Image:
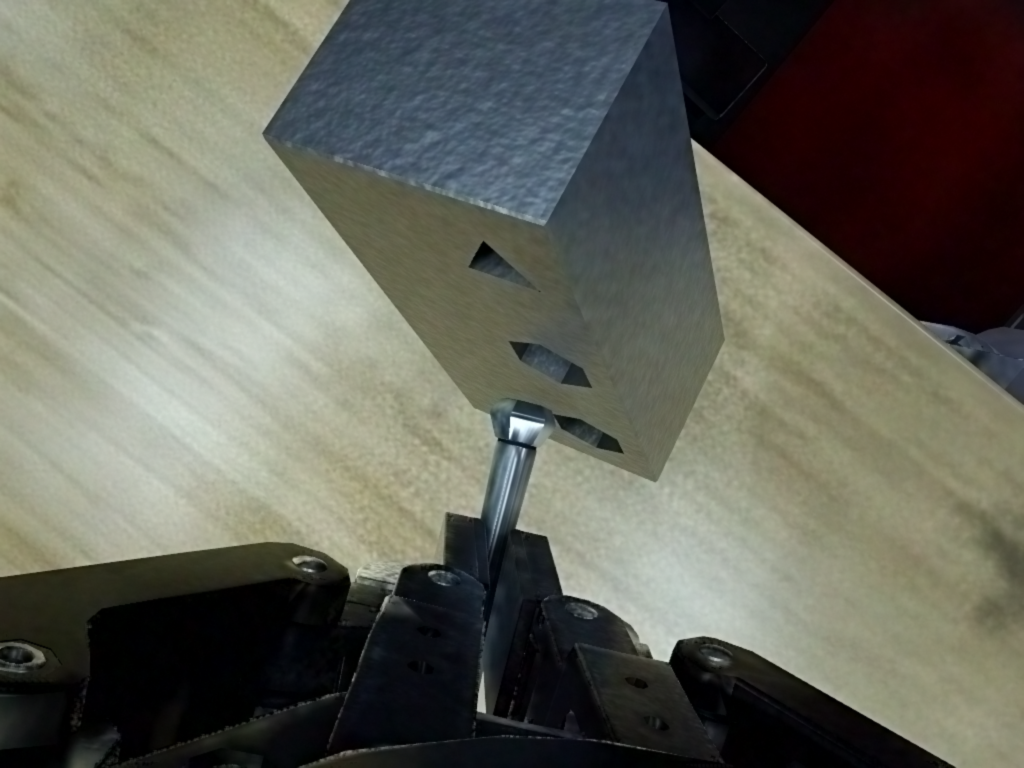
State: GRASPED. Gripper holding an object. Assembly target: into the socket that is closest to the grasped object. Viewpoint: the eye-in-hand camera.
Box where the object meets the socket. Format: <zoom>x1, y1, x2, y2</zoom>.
<zoom>400, 260, 690, 550</zoom>
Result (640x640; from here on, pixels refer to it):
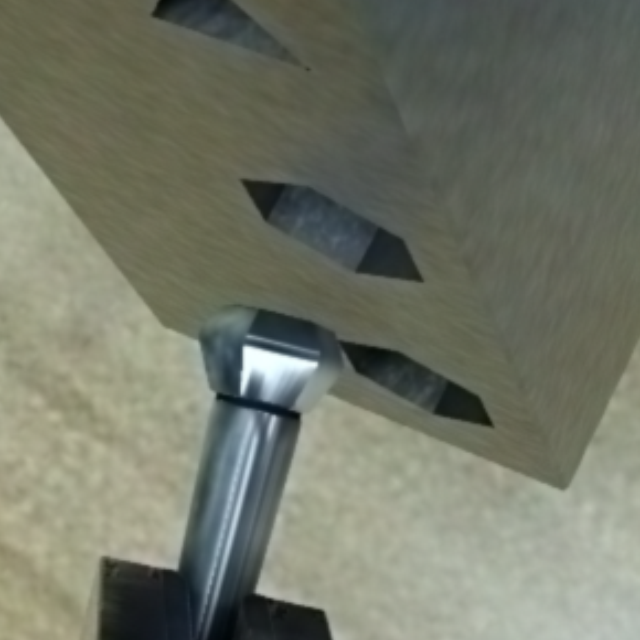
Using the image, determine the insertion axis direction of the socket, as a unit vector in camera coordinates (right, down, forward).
[0.46, -0.85, 0.25]
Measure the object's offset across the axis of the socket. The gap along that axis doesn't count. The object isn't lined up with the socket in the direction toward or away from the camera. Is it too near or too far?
Too far
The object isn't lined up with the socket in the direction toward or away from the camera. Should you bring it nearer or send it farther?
Nearer
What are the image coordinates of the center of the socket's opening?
[332, 230]
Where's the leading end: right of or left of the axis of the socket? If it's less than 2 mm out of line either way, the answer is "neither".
neither
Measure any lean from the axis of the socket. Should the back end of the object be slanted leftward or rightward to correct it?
It should be slanted leftward.
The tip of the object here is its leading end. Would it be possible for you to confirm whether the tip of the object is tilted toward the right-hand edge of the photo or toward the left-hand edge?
It is tilted toward the left-hand edge.
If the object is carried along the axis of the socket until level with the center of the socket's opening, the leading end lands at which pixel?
[318, 242]
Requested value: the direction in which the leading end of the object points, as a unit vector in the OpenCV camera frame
[0.23, -0.97, 0.08]
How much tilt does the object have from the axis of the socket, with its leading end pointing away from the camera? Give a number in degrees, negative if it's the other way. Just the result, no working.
-10
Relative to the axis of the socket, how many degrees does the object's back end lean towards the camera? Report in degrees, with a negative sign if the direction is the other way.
-10
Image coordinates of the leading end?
[280, 314]
